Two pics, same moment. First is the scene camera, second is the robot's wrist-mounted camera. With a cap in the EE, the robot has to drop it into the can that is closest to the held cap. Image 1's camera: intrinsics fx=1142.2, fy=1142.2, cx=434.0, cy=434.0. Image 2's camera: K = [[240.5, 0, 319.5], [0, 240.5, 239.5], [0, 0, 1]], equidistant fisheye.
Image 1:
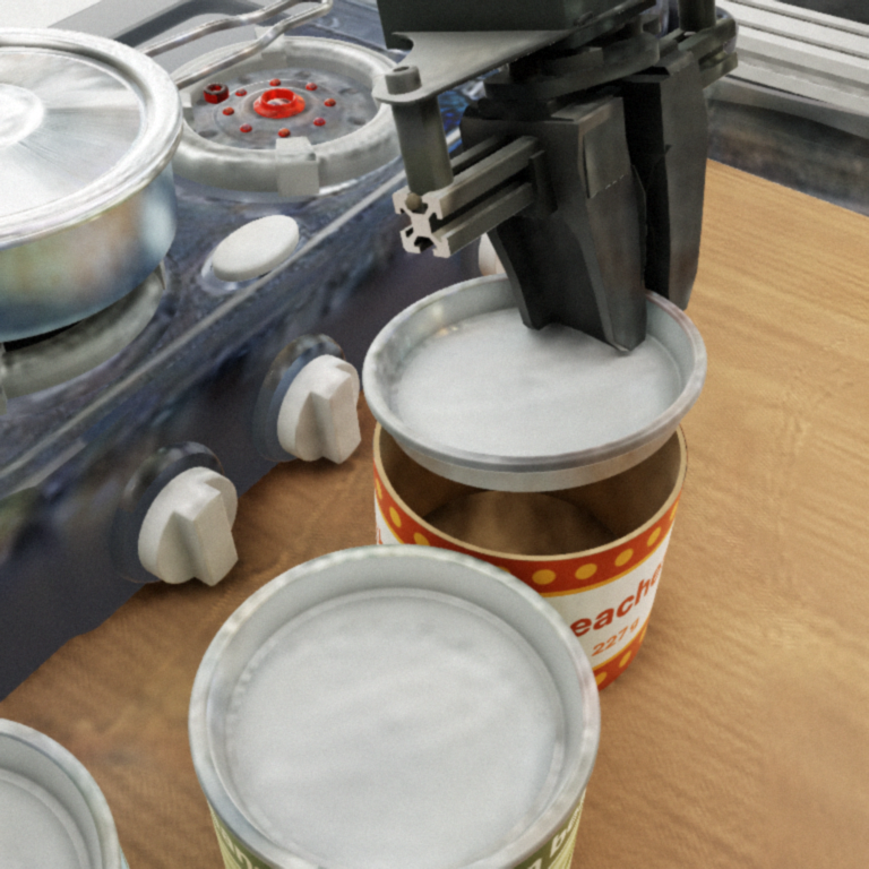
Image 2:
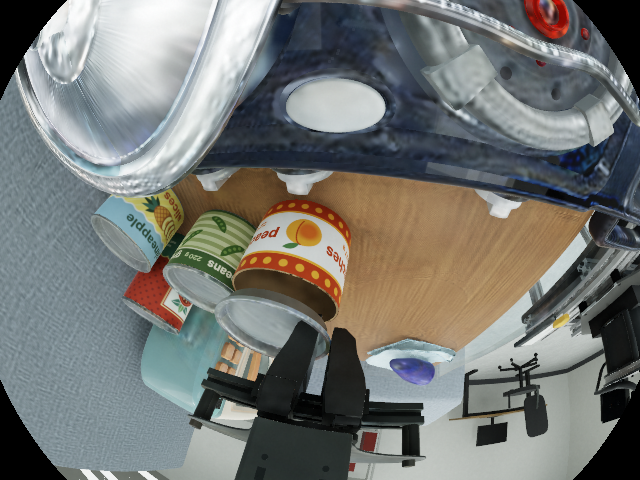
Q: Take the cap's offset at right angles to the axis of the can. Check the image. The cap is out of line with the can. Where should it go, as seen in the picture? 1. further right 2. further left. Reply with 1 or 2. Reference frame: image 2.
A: 1
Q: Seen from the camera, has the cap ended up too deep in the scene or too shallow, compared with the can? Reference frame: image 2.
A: Too deep
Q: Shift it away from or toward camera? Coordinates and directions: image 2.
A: Toward
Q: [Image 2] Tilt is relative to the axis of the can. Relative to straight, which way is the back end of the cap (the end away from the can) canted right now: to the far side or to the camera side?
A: Camera side
